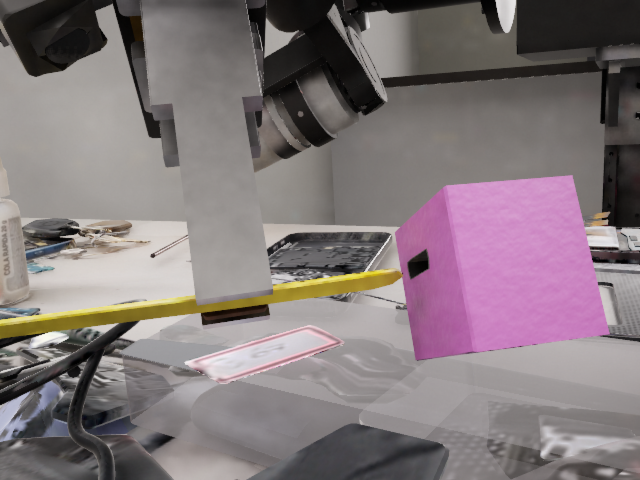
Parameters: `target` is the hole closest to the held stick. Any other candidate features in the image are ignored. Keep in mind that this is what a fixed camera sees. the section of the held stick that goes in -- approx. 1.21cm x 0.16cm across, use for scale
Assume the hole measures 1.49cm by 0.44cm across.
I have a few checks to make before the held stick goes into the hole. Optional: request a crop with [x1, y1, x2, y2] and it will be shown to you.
[240, 170, 460, 390]
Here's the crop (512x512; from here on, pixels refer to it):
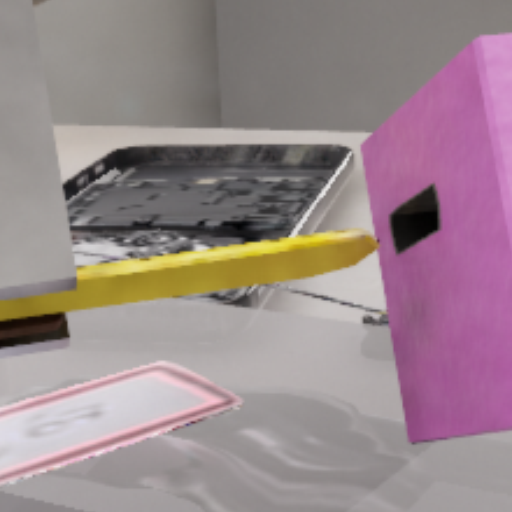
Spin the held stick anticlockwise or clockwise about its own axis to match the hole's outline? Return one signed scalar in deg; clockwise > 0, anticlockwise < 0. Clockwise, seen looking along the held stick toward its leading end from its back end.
+8.0
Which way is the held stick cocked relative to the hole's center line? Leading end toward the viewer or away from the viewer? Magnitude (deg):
Toward, 0.4 degrees
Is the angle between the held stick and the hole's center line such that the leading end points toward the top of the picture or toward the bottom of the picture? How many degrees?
Up, 0.9 degrees
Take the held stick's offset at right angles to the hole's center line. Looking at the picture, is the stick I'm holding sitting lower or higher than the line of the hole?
lower
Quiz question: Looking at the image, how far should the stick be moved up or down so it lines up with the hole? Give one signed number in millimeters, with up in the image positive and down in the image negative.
+2 mm
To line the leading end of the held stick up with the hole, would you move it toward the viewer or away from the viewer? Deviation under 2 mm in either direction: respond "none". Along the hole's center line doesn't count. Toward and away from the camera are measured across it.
none
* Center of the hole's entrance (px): [414, 220]
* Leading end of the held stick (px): [377, 246]
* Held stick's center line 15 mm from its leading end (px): [235, 264]
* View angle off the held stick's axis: 72.8 degrees
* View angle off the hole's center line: 70.9 degrees
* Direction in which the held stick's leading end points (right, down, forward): [0.98, -0.11, 0.17]
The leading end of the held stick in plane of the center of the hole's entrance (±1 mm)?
No
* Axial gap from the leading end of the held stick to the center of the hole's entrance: 4 mm
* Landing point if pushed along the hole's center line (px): [418, 242]
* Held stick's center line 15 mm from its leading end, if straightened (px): [234, 262]
